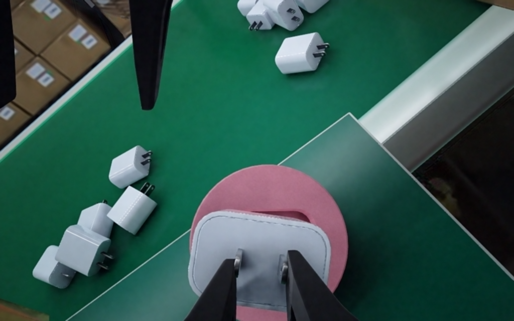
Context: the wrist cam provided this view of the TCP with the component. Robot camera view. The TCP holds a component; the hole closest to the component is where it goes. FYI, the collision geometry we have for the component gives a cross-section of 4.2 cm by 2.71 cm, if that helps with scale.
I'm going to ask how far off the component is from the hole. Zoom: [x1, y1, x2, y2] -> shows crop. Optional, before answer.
[150, 111, 360, 321]
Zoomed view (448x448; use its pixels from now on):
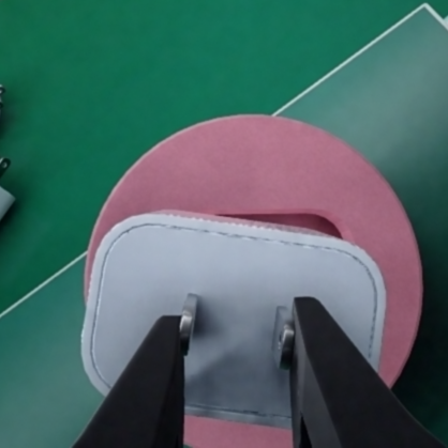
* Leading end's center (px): (231, 290)
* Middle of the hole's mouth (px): (253, 280)
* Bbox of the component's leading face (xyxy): [118, 209, 343, 372]
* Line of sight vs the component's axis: 6°
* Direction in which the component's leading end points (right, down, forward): [-0.01, 0.11, 0.99]
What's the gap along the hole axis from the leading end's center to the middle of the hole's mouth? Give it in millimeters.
Can't tell exactly from nearly end-on: about 31 to 52 mm. A side view would help.
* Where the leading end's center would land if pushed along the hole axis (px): (230, 286)
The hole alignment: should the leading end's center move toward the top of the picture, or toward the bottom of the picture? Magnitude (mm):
Up, 1 mm
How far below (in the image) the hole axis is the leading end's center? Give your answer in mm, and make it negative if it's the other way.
1
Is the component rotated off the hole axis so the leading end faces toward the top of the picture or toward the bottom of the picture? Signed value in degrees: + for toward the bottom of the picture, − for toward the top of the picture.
-5
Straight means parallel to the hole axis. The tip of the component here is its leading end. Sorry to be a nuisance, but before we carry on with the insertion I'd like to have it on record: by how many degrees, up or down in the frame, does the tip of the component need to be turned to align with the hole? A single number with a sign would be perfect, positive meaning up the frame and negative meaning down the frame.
-5°
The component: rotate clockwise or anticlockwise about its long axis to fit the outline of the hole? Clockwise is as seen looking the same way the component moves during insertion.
Anticlockwise
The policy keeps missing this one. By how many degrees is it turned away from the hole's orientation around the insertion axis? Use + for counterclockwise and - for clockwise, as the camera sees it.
-9°
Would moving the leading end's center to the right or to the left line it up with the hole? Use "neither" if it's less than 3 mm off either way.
Right
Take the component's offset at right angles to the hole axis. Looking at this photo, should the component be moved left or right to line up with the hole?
It should be moved right.
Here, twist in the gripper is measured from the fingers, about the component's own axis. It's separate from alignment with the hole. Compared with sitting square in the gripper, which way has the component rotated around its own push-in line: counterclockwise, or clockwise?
It has rotated clockwise, by 8 degrees.
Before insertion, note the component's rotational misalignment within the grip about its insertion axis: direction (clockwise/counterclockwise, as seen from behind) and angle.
Clockwise, 8°
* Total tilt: 5°
